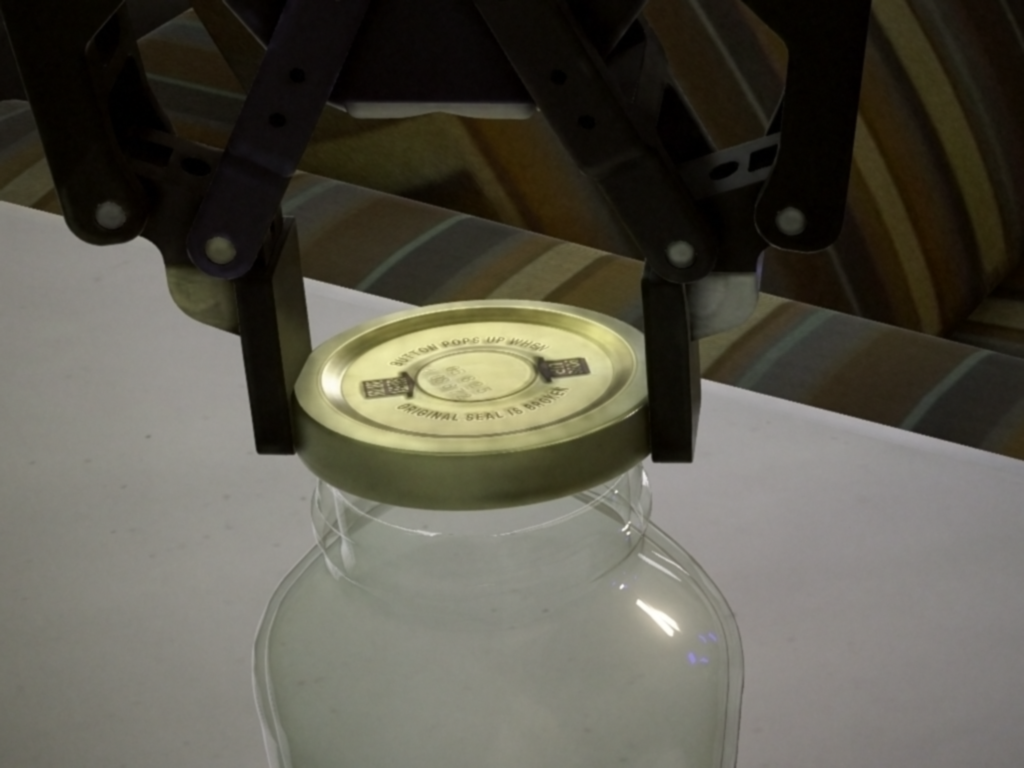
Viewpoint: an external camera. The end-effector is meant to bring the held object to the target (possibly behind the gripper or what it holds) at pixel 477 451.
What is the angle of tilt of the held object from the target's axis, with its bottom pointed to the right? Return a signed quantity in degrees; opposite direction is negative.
0

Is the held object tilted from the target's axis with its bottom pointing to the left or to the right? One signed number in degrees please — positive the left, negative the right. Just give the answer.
0

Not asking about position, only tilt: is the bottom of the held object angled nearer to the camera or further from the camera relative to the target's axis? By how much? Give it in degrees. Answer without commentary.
nearer, 5°

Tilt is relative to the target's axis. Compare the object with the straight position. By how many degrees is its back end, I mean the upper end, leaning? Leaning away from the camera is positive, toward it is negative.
+5°

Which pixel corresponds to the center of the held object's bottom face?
(480, 427)

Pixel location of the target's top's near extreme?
(483, 540)

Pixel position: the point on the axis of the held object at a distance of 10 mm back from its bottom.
(477, 375)

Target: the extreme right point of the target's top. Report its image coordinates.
(639, 440)

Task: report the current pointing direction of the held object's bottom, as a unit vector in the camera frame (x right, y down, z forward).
[0.06, 0.91, 0.42]

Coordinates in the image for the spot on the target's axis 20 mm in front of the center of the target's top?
(470, 353)

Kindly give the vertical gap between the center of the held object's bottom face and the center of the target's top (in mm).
5.1 mm

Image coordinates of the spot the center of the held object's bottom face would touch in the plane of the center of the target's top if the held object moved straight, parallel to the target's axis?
(482, 451)

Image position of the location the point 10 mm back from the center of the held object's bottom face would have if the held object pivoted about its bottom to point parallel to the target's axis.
(477, 378)
